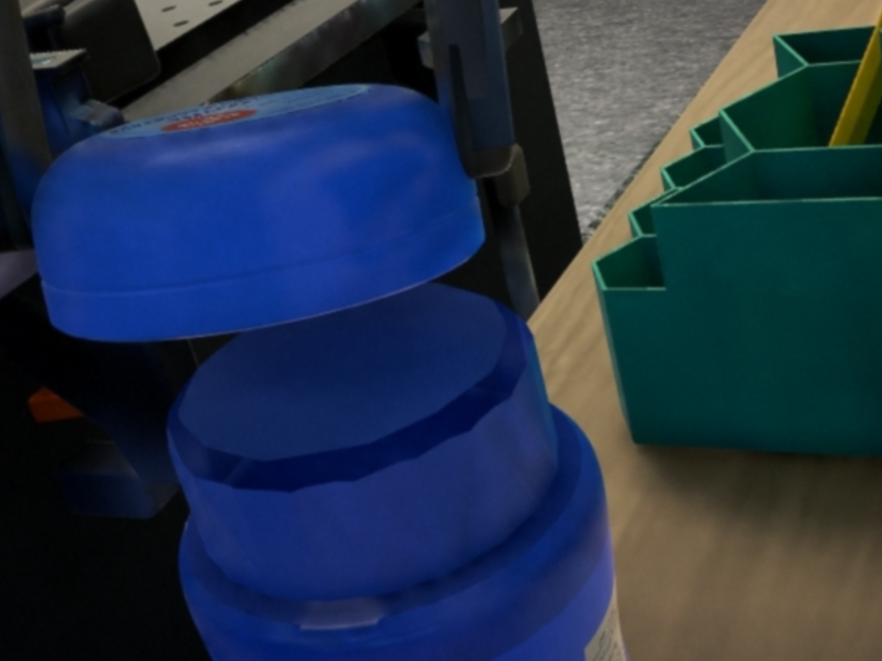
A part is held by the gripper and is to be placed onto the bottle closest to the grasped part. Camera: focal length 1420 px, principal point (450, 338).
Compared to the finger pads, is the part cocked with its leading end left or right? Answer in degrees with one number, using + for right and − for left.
+1

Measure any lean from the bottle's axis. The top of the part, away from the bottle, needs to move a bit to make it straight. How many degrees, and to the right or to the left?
6° to the left

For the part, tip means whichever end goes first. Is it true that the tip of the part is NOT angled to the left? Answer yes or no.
no

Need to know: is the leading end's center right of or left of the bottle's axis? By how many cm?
Left, 0.53 cm

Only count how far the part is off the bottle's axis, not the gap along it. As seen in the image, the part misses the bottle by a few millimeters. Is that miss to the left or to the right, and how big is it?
To the left, 5.3 mm

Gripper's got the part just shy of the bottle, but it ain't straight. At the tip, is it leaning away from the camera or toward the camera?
Toward

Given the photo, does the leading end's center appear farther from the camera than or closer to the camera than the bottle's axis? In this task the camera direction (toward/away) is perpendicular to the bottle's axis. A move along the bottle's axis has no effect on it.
Farther

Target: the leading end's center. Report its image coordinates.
(271, 279)

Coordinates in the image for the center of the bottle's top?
(341, 361)

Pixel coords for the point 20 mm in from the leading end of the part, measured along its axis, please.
(237, 120)

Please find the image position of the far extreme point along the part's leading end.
(259, 246)

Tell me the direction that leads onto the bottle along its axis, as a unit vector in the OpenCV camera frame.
[0.23, 0.86, 0.45]

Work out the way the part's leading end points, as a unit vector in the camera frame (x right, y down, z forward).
[0.17, 0.95, 0.24]

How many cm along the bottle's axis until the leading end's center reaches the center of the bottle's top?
1.21 cm

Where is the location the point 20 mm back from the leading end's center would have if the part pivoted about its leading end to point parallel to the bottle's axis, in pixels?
(222, 130)
